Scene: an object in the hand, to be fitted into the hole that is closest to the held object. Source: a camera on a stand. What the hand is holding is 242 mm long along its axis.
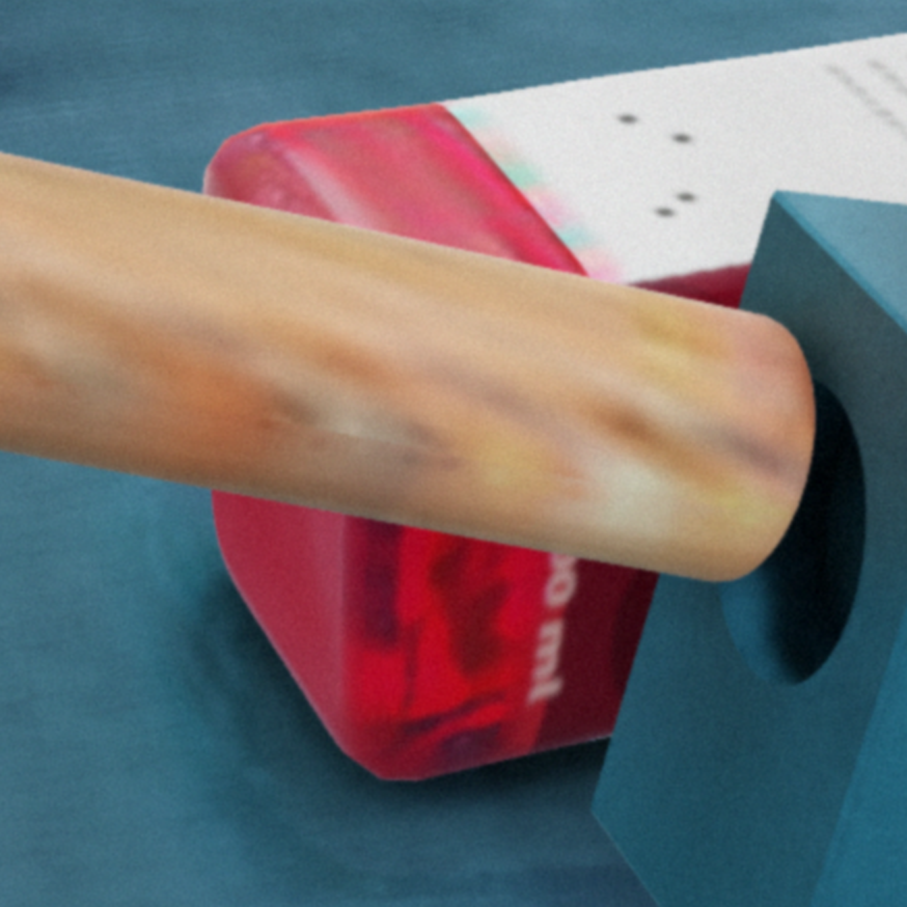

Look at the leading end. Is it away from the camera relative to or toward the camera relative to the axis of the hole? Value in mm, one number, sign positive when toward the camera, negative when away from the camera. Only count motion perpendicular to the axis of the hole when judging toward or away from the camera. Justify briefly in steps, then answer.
Leading end at [747, 452], hole at [788, 532]
Gap along the axis ≈ 2.2 mm
Pushed straight in, it lands at [767, 453]
Its miss has a component of 27.2 px away from the camera
Scale that way ≈ 4.99 px/mm
Offset = 27.2 / 4.99 = 5.5 mm
Answer: -5.5

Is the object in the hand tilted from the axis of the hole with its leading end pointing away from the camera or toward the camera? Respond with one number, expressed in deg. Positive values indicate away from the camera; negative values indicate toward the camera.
3

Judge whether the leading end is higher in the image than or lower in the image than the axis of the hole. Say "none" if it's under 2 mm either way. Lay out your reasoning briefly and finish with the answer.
Leading end at [747, 452], hole at [788, 532]
Gap along the axis ≈ 2.2 mm
Pushed straight in, it lands at [767, 453]
Its miss has a component of 76.7 px up in the image
Scale that way ≈ 10.52 px/mm
Offset = 76.7 / 10.52 = 7.3 mm
Answer: Higher

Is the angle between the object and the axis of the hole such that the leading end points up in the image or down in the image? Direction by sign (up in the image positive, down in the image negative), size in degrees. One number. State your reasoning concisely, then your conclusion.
Leading end at [747, 452]
50 mm back along its center line: [277, 357]
If it were straight, that would be at [259, 411]
The difference has a component of 54.6 px up in the image
At about 11.11 px/mm, that's 54.6 / 11.11 = 4.9 mm
Its back end leans asin(4.9 / 50) = 6° that way, so its leading end points down in the image
Answer: -6
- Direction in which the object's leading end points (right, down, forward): [0.85, 0.15, 0.50]
